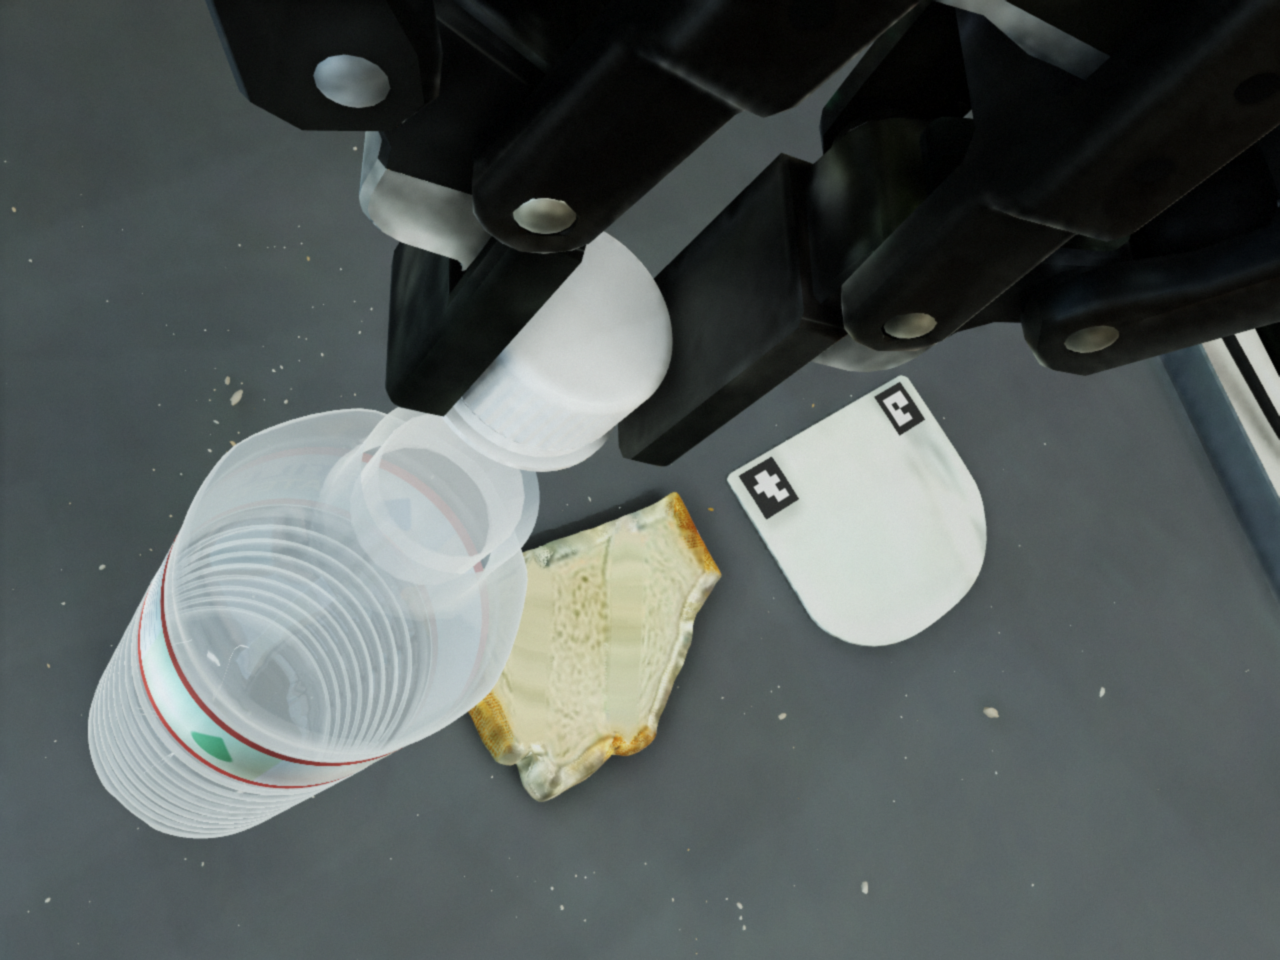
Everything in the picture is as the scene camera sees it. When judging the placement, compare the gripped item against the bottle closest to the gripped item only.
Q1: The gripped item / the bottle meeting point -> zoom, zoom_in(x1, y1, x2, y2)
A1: zoom_in(220, 200, 700, 680)
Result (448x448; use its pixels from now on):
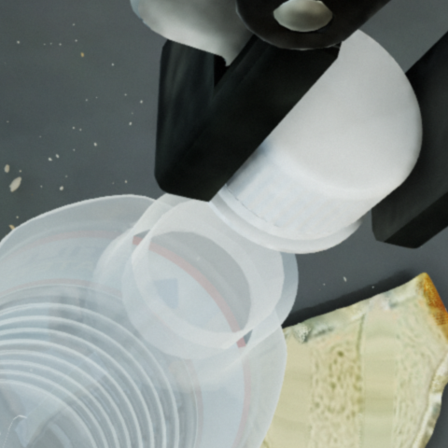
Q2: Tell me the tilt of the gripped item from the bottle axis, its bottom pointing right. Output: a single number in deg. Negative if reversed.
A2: -1
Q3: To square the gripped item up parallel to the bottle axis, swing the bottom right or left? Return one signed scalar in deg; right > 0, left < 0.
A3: 1
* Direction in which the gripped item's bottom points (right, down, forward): [-0.50, 0.36, 0.79]
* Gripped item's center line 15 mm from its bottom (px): [332, 106]
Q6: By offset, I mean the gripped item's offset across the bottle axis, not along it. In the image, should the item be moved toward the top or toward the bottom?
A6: Bottom
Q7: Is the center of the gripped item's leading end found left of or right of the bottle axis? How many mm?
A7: Left, 1.8 mm
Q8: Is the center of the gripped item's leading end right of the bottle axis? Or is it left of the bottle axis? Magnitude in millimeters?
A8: Left, 1.8 mm
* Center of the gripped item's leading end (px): [280, 159]
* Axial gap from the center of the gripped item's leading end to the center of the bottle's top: 27.8 mm
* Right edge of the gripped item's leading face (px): [370, 183]
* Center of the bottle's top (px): [217, 264]
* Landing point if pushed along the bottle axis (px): [208, 236]
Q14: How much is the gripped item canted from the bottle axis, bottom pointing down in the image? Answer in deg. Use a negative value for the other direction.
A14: 1
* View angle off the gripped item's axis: 37 degrees
